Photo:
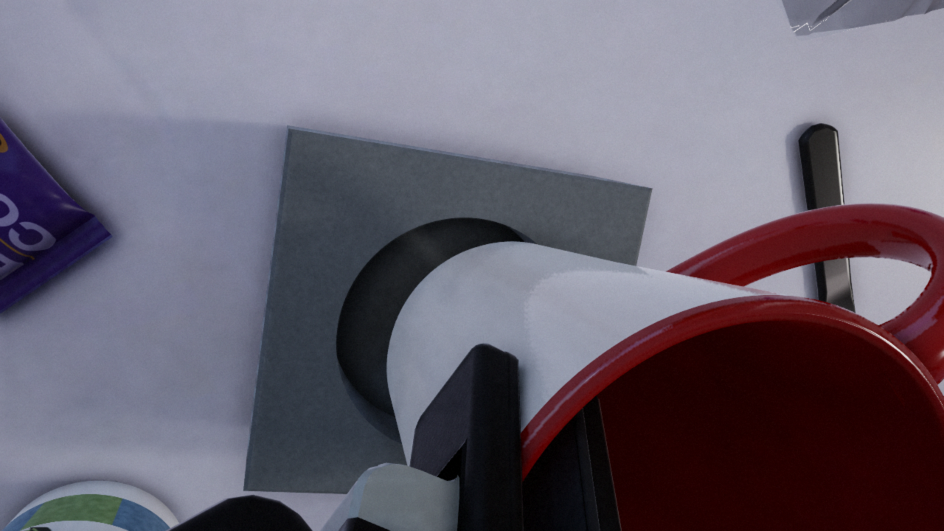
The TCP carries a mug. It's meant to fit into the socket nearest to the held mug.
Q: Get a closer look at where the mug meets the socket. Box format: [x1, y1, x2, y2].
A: [230, 11, 750, 531]
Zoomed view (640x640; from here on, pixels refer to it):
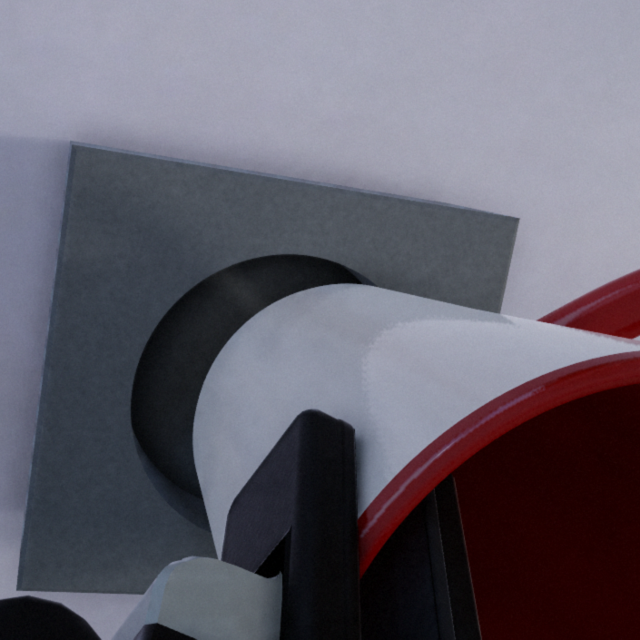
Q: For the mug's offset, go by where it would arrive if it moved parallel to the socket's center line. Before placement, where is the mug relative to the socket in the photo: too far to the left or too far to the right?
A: It's too far to the right.
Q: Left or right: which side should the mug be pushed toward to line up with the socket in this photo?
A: left
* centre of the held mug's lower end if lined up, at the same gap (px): (289, 411)
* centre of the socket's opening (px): (283, 403)
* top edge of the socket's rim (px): (282, 254)
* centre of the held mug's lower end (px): (332, 423)
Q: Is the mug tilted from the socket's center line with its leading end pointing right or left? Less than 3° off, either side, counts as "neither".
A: neither
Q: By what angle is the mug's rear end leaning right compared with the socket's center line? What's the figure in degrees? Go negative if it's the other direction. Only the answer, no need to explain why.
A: +2
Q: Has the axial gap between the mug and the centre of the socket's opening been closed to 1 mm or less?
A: no
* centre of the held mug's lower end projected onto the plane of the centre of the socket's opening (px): (325, 415)
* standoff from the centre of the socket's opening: 6.1 mm
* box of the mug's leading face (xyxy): [193, 284, 461, 555]
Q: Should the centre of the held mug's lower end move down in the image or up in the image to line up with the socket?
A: up
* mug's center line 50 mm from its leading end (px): (422, 509)
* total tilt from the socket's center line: 2°
